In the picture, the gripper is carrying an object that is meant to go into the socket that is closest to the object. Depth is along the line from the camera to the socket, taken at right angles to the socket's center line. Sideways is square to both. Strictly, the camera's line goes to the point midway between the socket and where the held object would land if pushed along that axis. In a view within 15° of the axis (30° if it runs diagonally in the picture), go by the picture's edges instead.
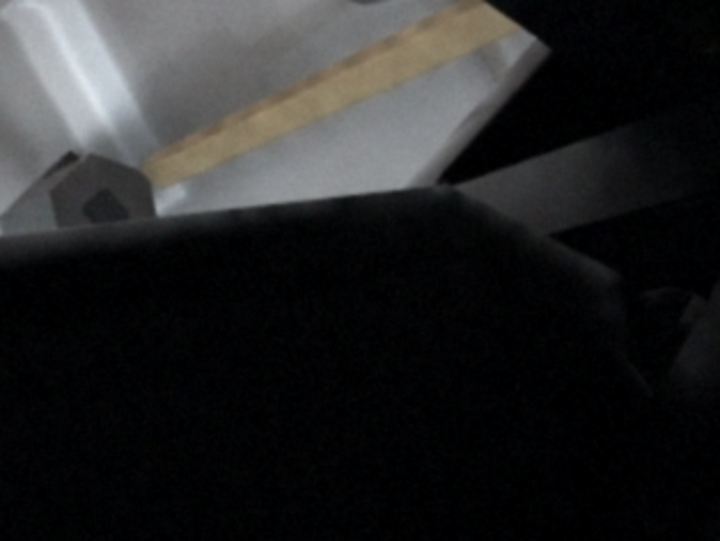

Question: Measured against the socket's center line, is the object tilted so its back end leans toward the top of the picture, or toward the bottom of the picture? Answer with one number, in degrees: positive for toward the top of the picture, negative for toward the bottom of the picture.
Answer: 0

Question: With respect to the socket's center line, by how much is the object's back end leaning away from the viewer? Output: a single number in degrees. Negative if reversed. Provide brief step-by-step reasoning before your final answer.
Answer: If it were straight, the object would be seen about 23° from end-on
It's seen about 32° from end-on
Its back end leans 32 - 23 = 9° away from the viewer, so its leading end points toward the viewer
Answer: +9

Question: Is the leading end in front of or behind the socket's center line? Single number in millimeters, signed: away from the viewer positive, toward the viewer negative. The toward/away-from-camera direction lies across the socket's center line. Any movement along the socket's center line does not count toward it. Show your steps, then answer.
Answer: Leading end at (158, 171), socket at (106, 212)
Gap along the axis ≈ 1.8 mm
Pushed straight in, it lands at (154, 173)
Its miss has a component of 59.6 px away from the viewer
Scale that way ≈ 6.73 px/mm
Offset = 59.6 / 6.73 = 8.9 mm
Answer: +8.9
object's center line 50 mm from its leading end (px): (377, 68)
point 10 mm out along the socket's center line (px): (131, 201)
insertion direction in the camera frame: [-0.45, 0.19, 0.87]
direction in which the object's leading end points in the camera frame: [-0.57, 0.25, 0.78]
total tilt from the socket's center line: 9°
